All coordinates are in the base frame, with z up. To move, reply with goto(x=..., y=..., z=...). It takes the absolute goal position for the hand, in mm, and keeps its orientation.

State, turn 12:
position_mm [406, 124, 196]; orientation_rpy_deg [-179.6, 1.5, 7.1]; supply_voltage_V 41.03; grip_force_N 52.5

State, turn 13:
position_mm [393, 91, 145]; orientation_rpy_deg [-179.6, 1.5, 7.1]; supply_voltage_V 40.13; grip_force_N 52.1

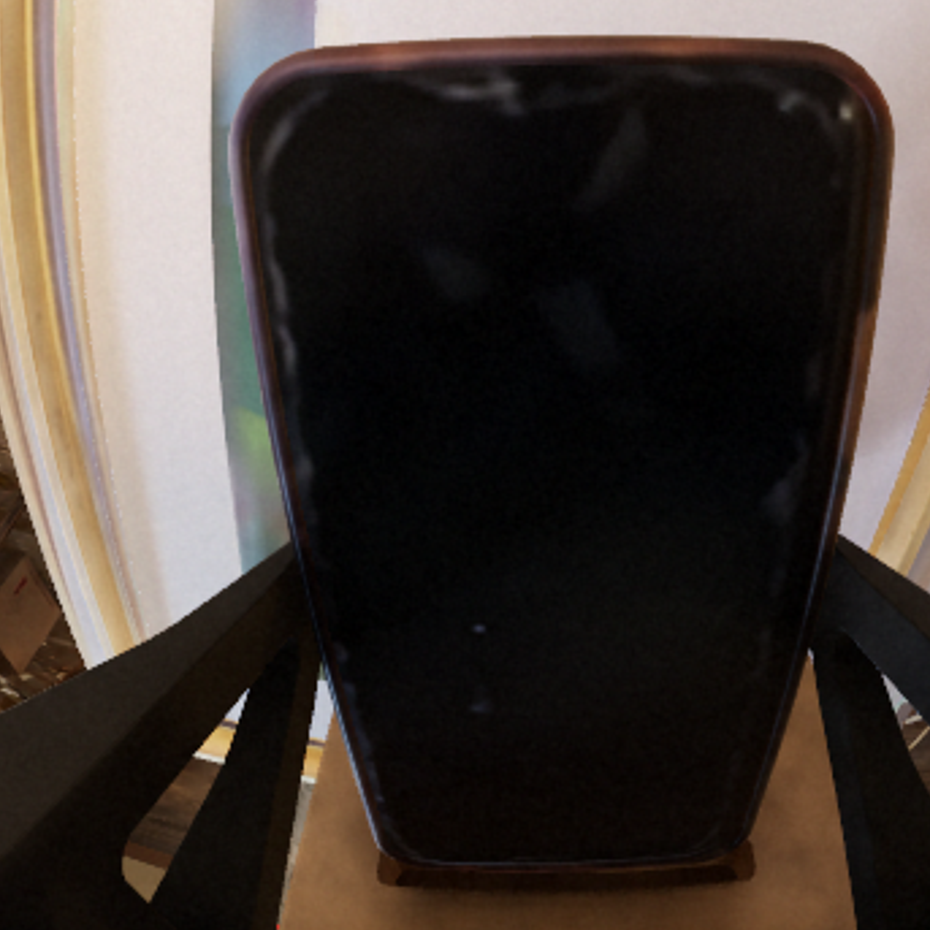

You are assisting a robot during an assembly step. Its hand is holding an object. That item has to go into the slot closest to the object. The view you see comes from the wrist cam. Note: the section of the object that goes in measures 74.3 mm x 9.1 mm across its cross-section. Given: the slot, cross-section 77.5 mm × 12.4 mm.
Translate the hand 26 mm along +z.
goto(x=393, y=91, z=171)
